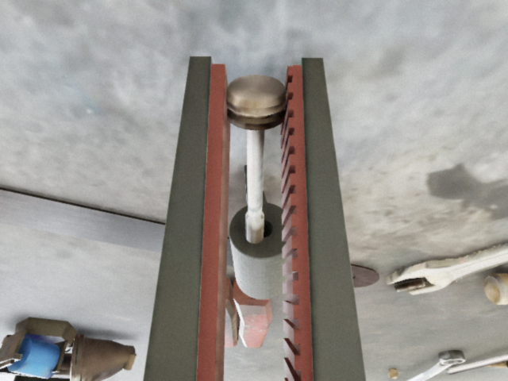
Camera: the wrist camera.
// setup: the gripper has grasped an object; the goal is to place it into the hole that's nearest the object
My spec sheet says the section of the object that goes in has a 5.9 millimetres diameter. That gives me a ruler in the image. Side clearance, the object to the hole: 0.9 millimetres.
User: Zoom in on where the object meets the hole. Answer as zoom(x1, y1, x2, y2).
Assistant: zoom(210, 160, 320, 270)
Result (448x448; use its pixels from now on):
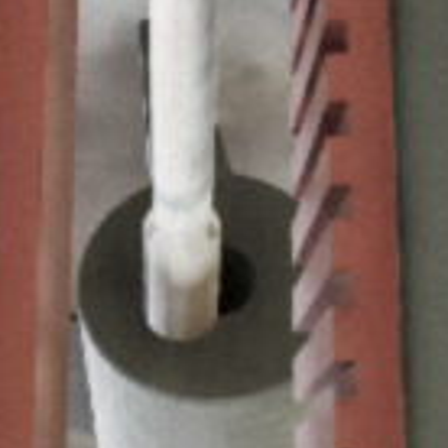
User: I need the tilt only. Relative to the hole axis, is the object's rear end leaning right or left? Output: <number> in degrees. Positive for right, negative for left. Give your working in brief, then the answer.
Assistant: Leading end at [181, 312]
30 mm back along its center line: [184, 41]
If it were straight, that would be at [173, 81]
The difference has a component of 11.4 px right
At about 14.72 px/mm, that's 11.4 / 14.72 = 0.8 mm
Its rear end leans asin(0.8 / 30) = 2° that way, so its leading end points left
Answer: 2
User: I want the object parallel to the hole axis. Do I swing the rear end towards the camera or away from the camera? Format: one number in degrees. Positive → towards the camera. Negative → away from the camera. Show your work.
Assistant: Leading end at [181, 312]
30 mm back along its center line: [184, 41]
If it were straight, that would be at [173, 81]
The difference has a component of 42.2 px away from the camera
At about 11.14 px/mm, that's 42.2 / 11.14 = 3.8 mm
Its rear end leans asin(3.8 / 30) = 7° that way, so its leading end points towards the camera
Answer: 7
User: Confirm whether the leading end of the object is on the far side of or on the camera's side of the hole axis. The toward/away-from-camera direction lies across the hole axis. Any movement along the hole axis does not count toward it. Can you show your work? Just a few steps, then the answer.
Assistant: Leading end at [181, 312], hole at [211, 279]
Gap along the axis ≈ 1.6 mm
Pushed straight in, it lands at [181, 322]
Its miss has a component of 42.9 px towards the camera
Scale that way ≈ 10.09 px/mm
Offset = 42.9 / 10.09 = 4.3 mm
Answer: camera's side
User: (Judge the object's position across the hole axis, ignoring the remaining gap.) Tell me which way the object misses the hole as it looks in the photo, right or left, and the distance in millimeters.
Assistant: Left, 2.6 millimeters
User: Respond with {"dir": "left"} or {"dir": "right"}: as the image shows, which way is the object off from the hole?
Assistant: {"dir": "left"}
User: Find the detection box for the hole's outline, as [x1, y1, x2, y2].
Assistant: [166, 242, 256, 317]
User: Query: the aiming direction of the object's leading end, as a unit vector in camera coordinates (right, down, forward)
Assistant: [0.00, 0.72, 0.70]
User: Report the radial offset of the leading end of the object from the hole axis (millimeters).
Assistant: 5.0 mm
